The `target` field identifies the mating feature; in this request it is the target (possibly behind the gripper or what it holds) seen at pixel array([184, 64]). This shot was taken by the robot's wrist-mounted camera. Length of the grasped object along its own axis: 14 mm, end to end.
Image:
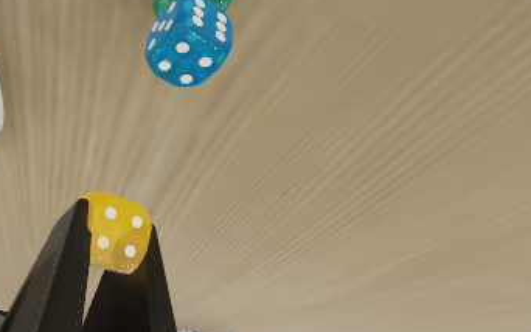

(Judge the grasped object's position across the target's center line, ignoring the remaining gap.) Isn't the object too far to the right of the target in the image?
No
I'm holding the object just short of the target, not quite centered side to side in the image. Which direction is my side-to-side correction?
Rightward.
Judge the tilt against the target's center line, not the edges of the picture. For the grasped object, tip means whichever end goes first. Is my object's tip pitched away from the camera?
No.
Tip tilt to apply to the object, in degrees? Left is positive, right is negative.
+3°
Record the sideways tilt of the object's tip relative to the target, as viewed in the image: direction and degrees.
Right, 3°
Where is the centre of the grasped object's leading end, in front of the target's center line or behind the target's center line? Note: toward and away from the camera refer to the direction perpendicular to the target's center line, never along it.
Behind
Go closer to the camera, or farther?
Closer.
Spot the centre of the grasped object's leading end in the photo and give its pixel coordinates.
x=113, y=201
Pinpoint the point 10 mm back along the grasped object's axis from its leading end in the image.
x=102, y=246
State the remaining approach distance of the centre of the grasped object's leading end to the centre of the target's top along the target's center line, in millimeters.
28 mm
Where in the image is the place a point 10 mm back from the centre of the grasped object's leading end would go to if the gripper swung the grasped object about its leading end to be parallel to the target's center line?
x=104, y=244
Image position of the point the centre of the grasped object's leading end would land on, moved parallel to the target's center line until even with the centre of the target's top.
x=134, y=106
